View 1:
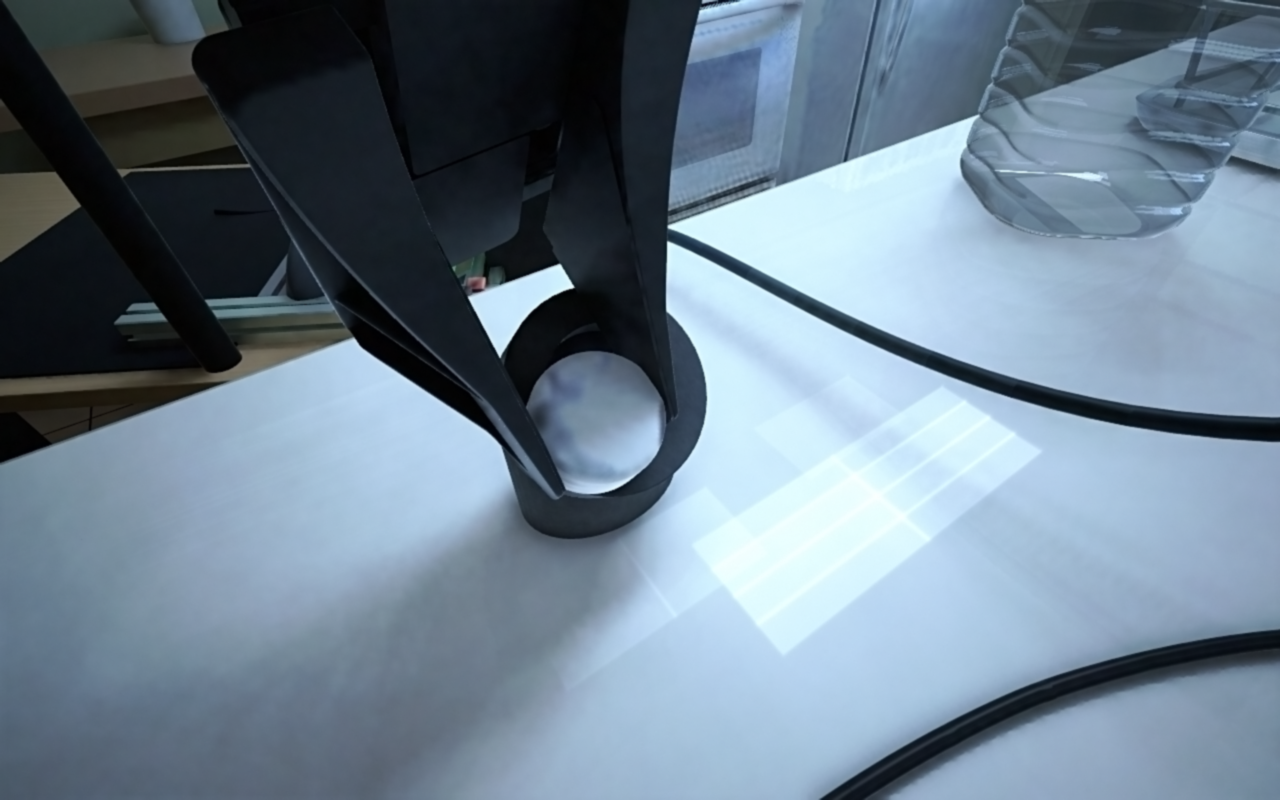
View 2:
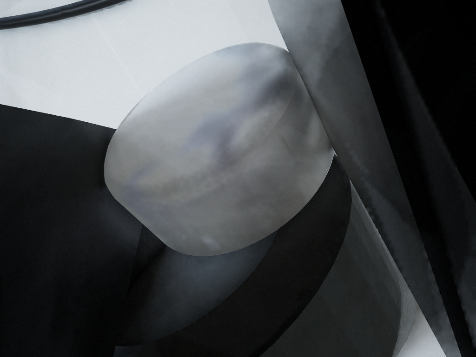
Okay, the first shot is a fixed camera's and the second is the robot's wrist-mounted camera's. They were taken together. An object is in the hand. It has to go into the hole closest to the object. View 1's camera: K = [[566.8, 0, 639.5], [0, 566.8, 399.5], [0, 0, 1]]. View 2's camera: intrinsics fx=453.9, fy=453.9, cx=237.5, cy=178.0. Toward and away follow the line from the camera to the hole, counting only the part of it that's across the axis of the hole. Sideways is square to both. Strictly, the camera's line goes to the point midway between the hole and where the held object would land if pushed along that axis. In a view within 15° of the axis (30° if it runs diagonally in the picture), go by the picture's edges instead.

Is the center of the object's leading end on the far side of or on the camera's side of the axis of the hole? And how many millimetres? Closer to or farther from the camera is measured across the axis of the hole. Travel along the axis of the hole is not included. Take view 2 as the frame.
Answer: far side, 0.4 mm

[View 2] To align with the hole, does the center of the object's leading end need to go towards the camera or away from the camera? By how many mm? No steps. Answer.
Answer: towards, 0.4 mm

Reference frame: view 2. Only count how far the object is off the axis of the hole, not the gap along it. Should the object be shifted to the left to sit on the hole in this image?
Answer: Yes

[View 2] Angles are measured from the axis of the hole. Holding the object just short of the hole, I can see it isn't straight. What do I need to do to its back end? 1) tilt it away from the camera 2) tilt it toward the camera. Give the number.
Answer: 1

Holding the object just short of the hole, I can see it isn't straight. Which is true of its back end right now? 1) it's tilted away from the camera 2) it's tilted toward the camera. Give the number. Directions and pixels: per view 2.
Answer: 2

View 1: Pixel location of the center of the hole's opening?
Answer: (612, 387)

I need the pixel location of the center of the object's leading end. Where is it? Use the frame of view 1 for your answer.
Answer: (588, 430)

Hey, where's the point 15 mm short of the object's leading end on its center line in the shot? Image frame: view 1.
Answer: (598, 416)

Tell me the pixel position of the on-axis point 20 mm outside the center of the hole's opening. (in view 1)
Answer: (633, 374)

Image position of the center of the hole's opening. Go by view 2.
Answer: (179, 245)

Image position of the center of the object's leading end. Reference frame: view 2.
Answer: (238, 171)

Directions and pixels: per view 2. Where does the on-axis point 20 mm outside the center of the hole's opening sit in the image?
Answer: (120, 173)

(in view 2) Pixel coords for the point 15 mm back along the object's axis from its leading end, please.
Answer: (199, 118)

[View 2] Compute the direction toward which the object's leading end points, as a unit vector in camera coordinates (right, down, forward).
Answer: [0.48, 0.64, 0.60]

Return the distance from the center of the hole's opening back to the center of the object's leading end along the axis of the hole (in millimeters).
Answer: 5.6 mm

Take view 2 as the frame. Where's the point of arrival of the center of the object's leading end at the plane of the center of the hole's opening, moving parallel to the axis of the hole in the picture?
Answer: (251, 191)

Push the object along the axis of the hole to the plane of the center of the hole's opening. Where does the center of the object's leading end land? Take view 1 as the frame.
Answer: (583, 432)
